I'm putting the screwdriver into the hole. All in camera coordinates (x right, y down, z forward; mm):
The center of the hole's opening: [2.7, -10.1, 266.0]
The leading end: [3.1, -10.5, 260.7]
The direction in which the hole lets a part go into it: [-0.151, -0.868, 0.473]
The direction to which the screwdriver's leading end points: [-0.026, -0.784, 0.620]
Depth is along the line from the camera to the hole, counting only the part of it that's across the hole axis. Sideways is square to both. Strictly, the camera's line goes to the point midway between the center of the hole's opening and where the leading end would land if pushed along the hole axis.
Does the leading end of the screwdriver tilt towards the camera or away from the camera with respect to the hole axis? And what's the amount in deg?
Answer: 11° away

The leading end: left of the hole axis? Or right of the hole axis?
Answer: right

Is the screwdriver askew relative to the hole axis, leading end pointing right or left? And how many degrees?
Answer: 6° right

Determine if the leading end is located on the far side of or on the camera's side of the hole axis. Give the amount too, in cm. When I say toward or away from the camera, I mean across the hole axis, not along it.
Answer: 0.48 cm to the camera's side
